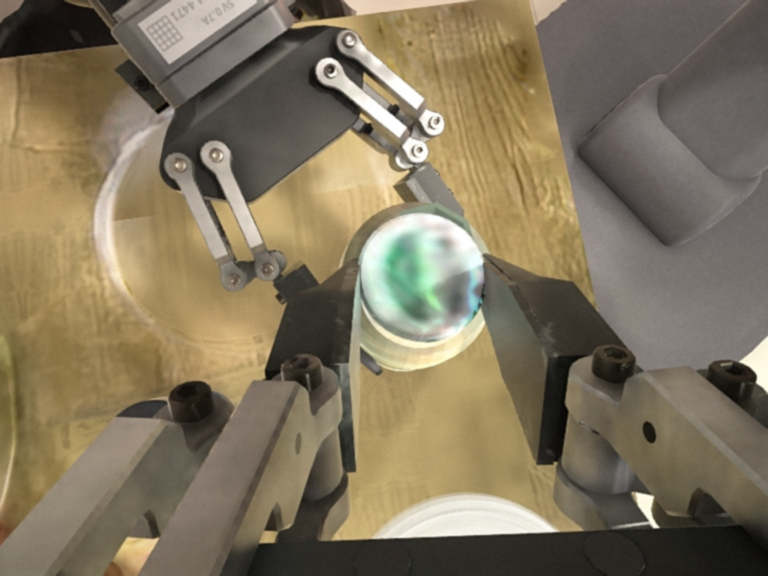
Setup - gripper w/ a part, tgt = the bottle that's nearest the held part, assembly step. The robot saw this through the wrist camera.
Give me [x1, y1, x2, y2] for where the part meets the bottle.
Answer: [280, 140, 590, 450]
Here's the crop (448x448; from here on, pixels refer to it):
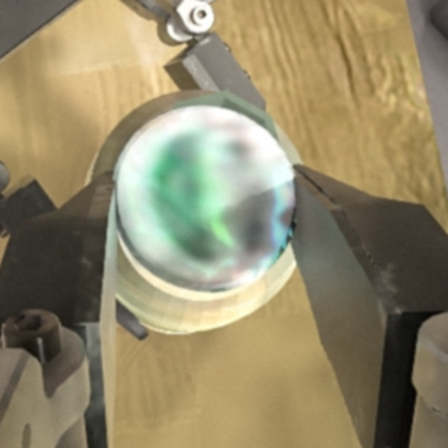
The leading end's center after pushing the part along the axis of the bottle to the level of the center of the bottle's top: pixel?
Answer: [197, 217]
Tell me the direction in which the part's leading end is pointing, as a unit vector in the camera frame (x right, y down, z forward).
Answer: [0.00, 0.21, 0.98]
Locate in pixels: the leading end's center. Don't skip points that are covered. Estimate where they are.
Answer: [199, 214]
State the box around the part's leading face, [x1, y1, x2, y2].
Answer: [115, 132, 284, 300]
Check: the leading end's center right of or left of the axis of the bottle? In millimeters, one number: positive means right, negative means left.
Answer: -4
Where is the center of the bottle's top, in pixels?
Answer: [217, 155]
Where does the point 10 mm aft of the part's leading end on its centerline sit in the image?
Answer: [204, 201]
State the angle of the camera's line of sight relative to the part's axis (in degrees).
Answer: 12.5°
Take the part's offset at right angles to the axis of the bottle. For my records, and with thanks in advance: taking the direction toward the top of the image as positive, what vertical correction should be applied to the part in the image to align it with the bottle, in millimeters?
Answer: +12 mm
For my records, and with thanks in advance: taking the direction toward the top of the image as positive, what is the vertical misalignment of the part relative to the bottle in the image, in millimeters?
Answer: -12 mm
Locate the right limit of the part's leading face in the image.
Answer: [286, 214]
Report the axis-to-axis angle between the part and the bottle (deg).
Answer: 3.3°
